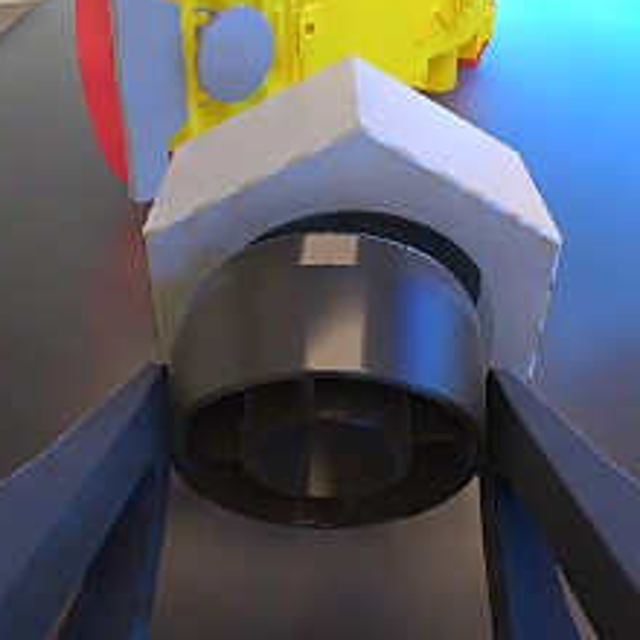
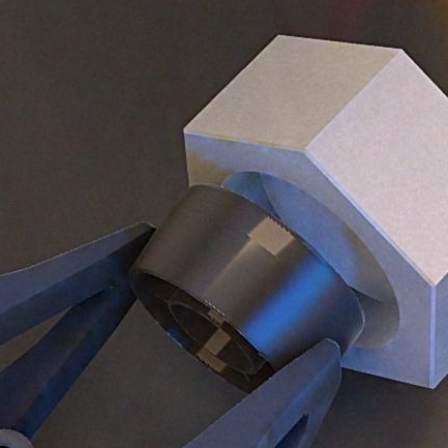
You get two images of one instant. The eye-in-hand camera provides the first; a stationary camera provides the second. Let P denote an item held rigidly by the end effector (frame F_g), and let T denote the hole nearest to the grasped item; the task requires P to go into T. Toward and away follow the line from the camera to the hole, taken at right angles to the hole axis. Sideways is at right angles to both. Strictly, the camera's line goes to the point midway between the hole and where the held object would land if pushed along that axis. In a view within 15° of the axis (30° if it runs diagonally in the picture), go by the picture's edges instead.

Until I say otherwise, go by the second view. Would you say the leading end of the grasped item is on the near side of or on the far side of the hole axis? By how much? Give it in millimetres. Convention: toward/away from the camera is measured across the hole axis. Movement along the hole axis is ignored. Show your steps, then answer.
The second view: leading end at [277, 257], hole at [307, 261]
The first view: leading end at [328, 337], hole at [349, 337]
Let g be the gap along the axis, d the offset away from the second view's camera, and s the offset to the right in the second view
s ≈ -5.1 mm
In the second view it looks 3.6 mm out along the axis: 0.9 g + 0.44 d = 3.6
In the first view it looks -3.4 mm across the axis (right is positive): -0.49 d + 0.87 s = -3.4
Solving: g = 5.0 mm, d = -2.1 mm
So: 2.1 mm to the near side
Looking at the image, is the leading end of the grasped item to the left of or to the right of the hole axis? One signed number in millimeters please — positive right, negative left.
-5.1
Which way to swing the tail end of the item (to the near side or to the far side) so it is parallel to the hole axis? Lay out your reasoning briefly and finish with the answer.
If it were straight, the item would be seen about 64° from end-on
It's seen about 74° from end-on
Its tail end leans 74 - 64 = 10° to the far side, so its leading end points to the near side
So: Near side
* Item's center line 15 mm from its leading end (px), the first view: [326, 417]
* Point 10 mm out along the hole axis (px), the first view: [351, 378]
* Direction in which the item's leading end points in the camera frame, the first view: [0.04, -0.62, 0.78]
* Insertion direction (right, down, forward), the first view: [0.04, -0.46, 0.89]
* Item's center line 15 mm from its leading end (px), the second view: [233, 310]
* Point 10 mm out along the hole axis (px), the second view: [277, 292]
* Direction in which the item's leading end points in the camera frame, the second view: [0.62, -0.76, 0.21]
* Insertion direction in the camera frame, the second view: [0.63, -0.67, 0.38]
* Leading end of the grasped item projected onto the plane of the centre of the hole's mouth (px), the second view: [293, 241]
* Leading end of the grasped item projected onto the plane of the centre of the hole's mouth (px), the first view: [328, 317]
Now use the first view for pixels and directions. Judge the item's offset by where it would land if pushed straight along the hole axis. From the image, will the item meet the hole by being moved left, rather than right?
No
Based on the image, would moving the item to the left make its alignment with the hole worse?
Yes
